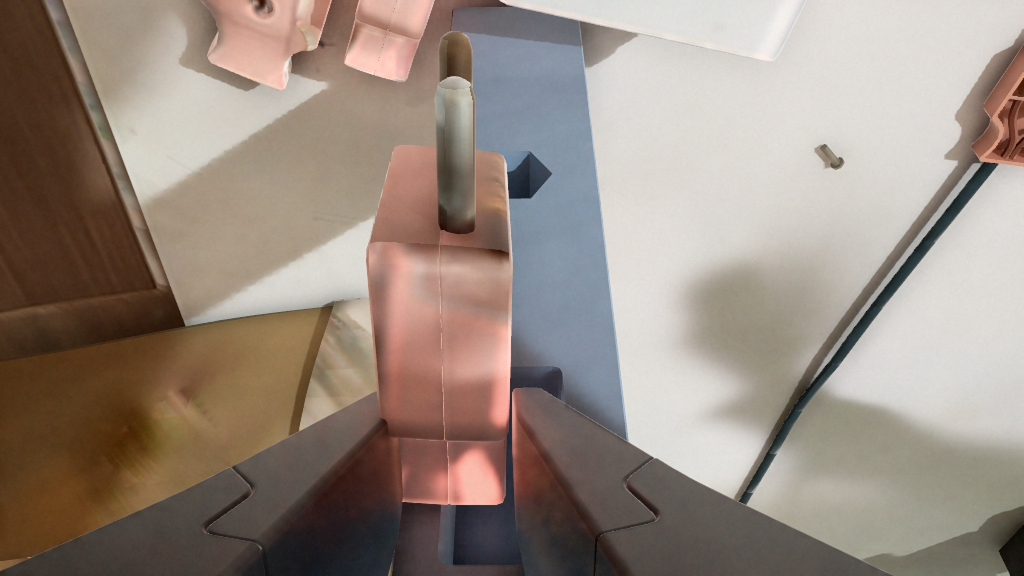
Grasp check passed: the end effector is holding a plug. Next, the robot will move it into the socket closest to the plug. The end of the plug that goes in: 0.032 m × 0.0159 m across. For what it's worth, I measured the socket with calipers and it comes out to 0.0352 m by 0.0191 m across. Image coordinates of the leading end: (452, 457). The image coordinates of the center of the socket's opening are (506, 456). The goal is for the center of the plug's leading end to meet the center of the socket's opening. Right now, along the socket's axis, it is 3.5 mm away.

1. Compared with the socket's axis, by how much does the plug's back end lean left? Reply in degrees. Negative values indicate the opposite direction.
-4
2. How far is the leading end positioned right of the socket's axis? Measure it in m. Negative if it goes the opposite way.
-0.008
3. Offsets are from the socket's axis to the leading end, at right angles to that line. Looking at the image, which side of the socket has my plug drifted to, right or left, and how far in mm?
Left, 8 mm
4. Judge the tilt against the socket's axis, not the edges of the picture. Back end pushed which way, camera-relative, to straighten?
Toward the camera.
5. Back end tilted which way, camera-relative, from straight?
Away from the camera.
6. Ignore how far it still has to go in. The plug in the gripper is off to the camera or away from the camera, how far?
To the camera, 2 mm.
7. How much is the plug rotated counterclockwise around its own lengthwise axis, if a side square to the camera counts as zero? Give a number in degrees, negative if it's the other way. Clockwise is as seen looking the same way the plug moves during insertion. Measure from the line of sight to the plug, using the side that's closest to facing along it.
-2
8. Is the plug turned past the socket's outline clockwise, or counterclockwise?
counterclockwise
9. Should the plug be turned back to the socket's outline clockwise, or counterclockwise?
clockwise
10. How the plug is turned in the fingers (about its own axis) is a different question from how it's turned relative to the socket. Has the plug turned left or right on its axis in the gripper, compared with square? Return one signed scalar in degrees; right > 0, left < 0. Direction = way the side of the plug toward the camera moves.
0
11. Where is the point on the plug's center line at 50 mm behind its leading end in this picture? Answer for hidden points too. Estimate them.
(449, 139)
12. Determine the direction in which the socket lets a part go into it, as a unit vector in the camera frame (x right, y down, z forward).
[0.02, 0.70, 0.72]
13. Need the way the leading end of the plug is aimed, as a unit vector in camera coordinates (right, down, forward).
[-0.03, 0.86, 0.51]
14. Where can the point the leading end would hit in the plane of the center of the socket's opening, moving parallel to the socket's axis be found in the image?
(454, 470)
